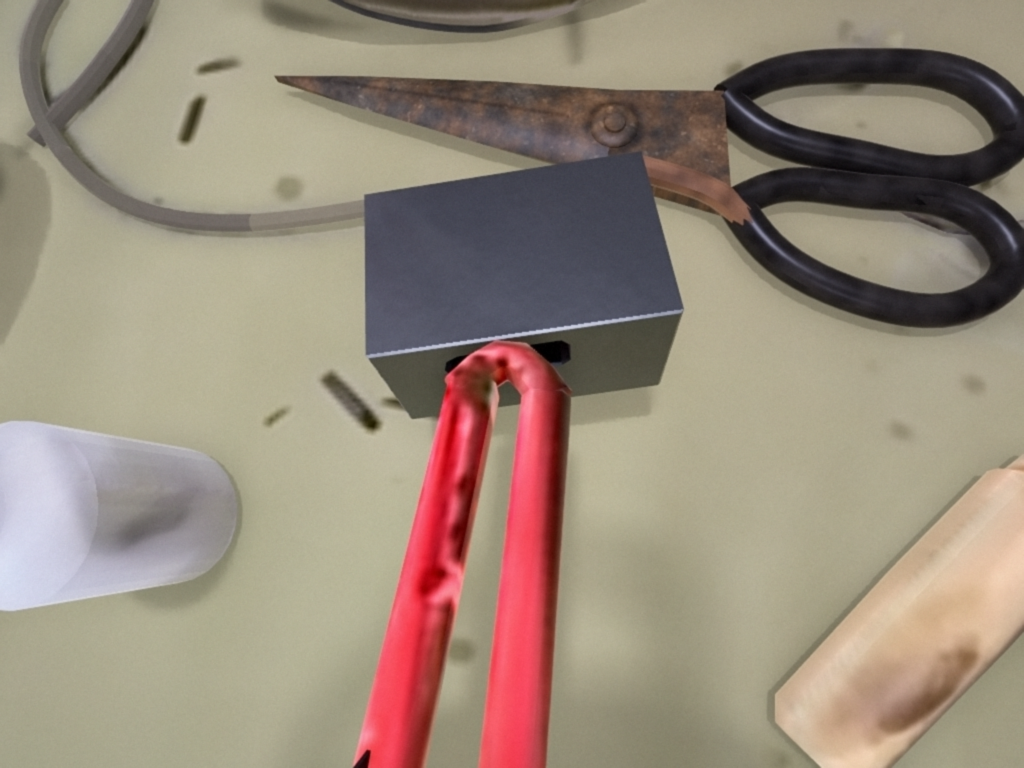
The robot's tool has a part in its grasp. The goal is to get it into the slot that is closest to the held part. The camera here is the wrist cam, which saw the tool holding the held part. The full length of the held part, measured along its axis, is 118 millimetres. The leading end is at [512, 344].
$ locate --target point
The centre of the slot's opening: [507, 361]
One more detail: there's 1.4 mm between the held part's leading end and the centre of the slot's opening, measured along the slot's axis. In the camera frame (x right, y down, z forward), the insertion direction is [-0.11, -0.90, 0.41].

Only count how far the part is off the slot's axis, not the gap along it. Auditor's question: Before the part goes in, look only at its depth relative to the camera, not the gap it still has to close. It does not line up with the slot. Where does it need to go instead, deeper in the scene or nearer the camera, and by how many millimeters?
Deeper in the scene, 8.9 mm
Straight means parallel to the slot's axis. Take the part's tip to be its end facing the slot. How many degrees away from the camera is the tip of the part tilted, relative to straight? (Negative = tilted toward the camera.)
5°
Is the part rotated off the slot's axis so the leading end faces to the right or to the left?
Right
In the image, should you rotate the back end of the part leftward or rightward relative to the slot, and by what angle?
Rightward, 14°
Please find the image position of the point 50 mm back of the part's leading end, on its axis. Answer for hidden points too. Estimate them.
[461, 650]
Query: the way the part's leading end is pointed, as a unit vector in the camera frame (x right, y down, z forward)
[0.14, -0.87, 0.47]
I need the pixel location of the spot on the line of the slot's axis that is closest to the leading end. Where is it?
[508, 367]
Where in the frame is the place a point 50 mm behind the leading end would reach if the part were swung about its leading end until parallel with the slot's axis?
[551, 653]
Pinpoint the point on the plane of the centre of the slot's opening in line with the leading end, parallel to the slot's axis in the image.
[511, 337]
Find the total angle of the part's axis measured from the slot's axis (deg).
15 degrees
